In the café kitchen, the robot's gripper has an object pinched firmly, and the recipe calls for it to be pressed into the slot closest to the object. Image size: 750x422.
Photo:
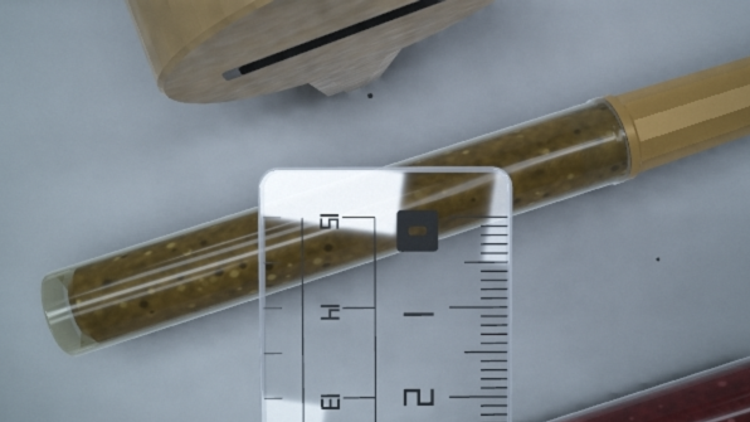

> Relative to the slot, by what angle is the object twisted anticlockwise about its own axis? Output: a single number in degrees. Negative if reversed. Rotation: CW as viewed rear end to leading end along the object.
3

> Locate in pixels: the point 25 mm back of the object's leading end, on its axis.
[386, 390]

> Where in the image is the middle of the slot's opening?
[361, 26]

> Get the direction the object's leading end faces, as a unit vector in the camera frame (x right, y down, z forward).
[0.00, -1.00, -0.03]

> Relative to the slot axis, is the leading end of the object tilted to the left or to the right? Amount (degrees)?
Right, 21°

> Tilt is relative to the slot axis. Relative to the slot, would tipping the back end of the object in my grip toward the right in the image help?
Yes

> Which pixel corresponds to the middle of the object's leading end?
[385, 167]

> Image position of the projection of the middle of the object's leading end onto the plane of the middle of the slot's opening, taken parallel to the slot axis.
[329, 21]

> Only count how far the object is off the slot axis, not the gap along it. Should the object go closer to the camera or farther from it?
Farther

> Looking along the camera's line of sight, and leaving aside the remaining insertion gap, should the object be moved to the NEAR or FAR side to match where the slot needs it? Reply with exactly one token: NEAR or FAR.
FAR

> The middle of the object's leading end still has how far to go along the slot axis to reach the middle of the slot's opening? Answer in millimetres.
17.2 mm
